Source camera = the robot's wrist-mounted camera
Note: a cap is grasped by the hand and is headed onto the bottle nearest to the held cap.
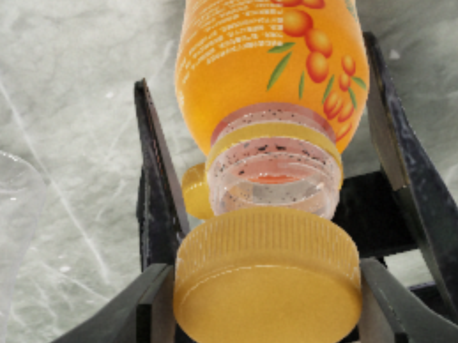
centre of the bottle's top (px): (274, 210)
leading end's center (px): (267, 264)
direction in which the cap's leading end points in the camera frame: [-0.01, -0.69, 0.72]
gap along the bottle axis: 30.7 mm
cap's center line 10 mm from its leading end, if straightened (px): (268, 306)
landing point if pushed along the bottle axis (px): (266, 158)

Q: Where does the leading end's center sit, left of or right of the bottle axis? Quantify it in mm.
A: left, 1.9 mm

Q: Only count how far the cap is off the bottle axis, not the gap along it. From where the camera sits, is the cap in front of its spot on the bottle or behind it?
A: in front

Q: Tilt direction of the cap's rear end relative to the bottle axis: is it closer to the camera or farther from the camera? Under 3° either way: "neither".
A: closer

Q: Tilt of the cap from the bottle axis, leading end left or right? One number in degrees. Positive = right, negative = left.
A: 0
